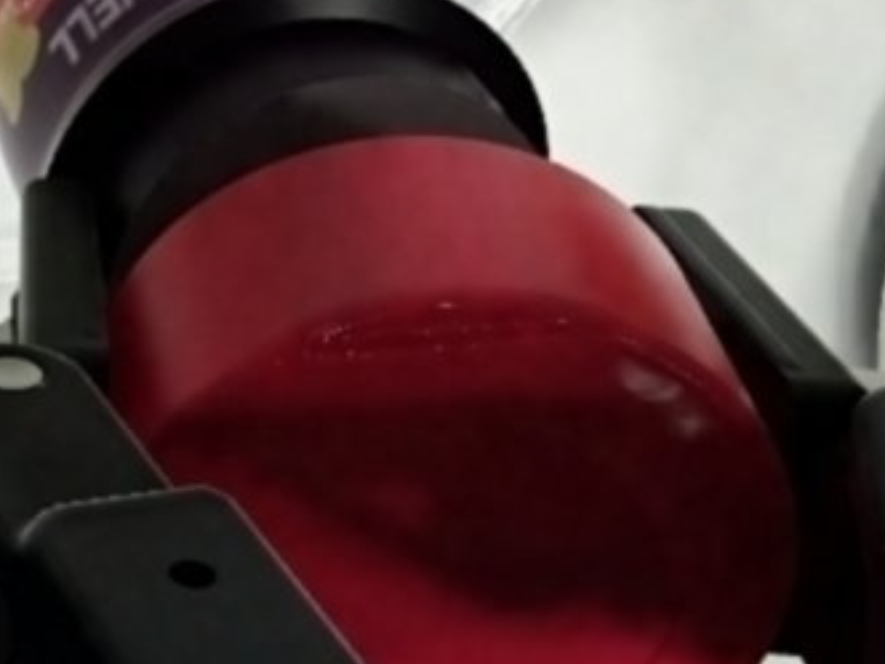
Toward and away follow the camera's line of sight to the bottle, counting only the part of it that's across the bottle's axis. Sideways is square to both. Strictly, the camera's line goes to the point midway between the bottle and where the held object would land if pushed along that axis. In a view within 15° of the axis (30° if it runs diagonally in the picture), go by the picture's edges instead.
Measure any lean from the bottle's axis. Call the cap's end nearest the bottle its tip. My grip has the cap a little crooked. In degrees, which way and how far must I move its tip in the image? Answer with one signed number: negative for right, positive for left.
9°
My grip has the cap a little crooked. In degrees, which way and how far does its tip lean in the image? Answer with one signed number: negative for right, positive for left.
-9°
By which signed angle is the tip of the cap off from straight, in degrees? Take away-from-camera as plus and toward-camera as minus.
+6°
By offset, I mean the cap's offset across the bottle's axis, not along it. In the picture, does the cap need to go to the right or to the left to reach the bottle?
It needs to go to the right.
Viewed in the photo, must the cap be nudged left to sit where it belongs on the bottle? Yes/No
No
